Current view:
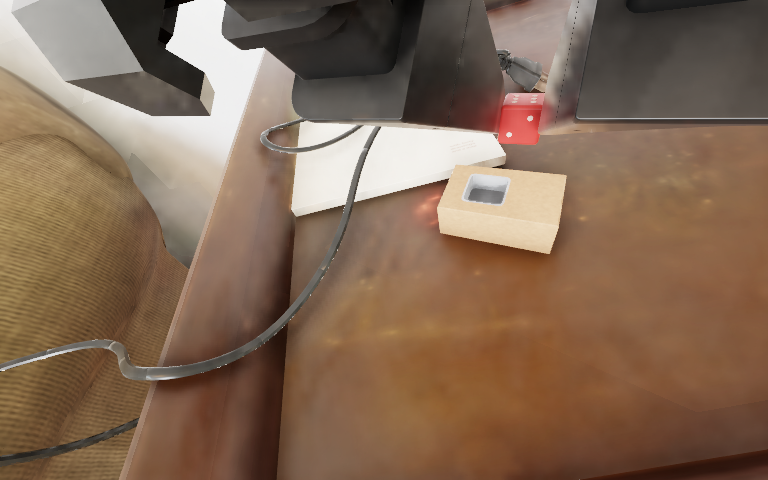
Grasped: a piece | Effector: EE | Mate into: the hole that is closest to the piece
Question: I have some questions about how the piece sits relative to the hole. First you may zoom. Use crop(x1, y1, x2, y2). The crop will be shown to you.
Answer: crop(430, 40, 610, 220)
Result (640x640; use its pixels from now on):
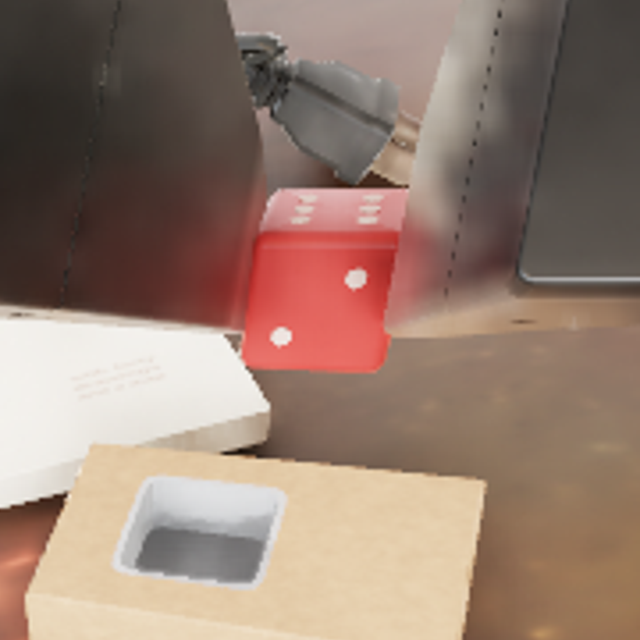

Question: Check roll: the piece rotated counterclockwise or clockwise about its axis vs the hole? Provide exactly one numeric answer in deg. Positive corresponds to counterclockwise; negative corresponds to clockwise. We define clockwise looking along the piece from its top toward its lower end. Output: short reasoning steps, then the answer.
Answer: Across its lower end, its midline runs from (246, 342) to (387, 348)
Matched to the hole, that would run from (247, 341) to (387, 349)
So it's rolled about 2° counterclockwise
=> 2

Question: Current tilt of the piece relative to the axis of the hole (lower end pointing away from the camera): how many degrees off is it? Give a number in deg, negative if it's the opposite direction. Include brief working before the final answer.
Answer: If it were straight, the piece would be seen about 55° from end-on
It's seen about 66° from end-on
Its top leans 66 - 55 = 11° farther from the camera, so its lower end points closer to the camera
=> -11

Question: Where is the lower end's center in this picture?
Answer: (315, 345)

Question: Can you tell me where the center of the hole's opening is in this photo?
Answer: (199, 529)

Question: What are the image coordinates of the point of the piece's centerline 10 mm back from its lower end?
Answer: (330, 250)

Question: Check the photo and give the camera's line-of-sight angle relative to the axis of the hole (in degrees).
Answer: 46

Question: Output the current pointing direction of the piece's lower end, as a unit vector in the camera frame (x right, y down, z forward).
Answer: [0.14, 0.74, 0.66]

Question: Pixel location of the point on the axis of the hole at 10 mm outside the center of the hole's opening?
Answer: (202, 468)

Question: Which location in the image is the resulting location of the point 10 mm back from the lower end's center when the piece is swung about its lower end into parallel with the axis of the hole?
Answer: (327, 259)

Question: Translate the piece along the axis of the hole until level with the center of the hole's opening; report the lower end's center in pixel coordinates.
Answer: (292, 517)
